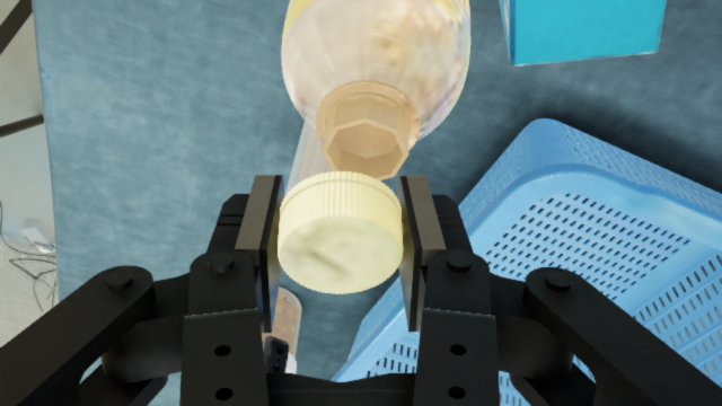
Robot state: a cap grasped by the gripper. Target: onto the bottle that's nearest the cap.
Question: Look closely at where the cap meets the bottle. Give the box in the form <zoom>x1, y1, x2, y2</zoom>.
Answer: <zoom>170, 0, 500, 330</zoom>
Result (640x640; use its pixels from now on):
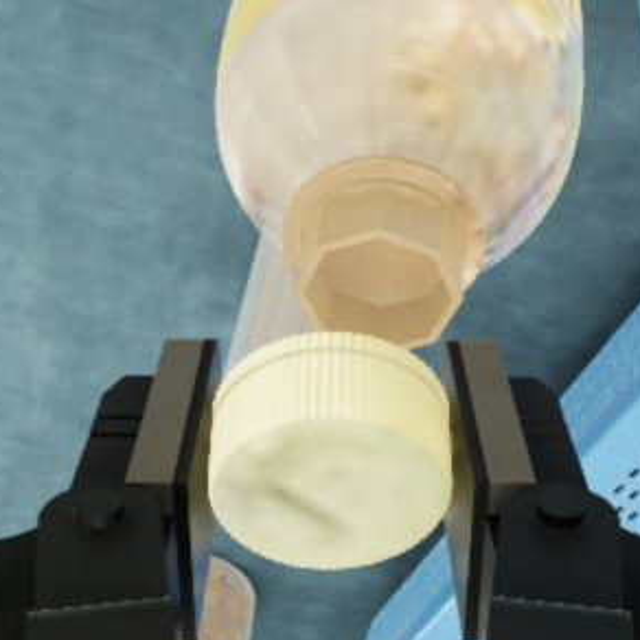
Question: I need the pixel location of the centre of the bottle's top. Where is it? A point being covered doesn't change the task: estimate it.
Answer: [378, 296]
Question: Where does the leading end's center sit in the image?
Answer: [331, 417]
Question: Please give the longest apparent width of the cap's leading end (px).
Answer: 236 px
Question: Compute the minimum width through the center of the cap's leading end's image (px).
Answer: 162 px
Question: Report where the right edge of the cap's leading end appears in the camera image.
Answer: [448, 420]
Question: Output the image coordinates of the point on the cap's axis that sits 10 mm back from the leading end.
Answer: [331, 475]
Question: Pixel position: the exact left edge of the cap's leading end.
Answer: [212, 413]
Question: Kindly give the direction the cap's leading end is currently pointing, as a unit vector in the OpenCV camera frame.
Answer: [-0.03, -0.71, 0.70]
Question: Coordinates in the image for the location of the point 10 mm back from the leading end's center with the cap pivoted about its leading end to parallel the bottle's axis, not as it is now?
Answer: [324, 475]
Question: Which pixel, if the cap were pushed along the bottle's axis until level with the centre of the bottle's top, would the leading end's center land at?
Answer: [347, 264]
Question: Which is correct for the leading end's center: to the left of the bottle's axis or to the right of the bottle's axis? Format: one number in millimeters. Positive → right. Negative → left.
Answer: -5
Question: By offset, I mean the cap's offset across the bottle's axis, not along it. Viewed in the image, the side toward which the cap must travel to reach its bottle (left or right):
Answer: Right
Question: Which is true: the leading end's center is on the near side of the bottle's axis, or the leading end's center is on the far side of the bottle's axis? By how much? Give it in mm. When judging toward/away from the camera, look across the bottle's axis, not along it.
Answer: near side, 6 mm
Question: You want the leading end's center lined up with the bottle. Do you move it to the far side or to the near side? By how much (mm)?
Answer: far side, 6 mm
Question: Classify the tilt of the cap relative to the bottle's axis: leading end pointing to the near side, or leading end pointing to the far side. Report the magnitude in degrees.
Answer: far side, 1 deg
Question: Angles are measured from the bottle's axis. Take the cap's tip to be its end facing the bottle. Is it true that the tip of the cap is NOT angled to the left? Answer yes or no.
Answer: no
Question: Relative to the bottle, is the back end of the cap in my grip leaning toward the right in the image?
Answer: Yes
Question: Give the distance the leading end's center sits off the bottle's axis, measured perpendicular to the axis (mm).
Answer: 7 mm
